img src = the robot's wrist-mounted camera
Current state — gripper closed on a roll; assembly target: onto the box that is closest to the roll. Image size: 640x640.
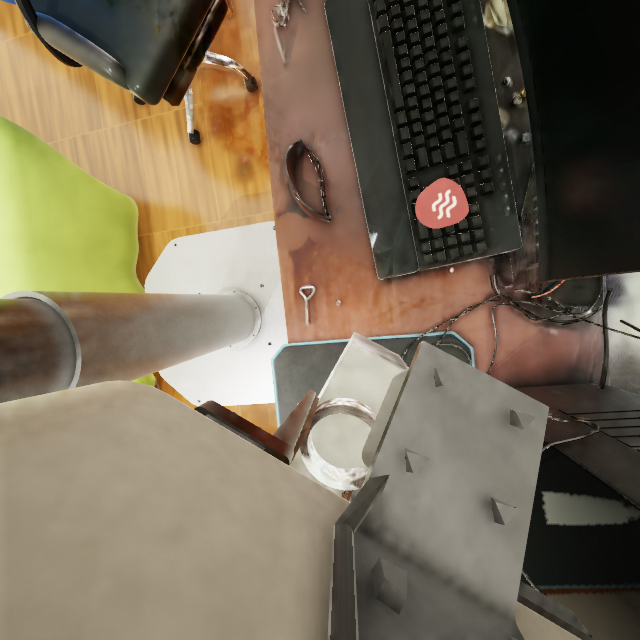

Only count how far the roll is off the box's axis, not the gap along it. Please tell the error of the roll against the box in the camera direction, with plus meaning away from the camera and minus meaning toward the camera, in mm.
-6.3 mm
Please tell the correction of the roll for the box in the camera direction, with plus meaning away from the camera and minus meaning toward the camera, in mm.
+6.3 mm
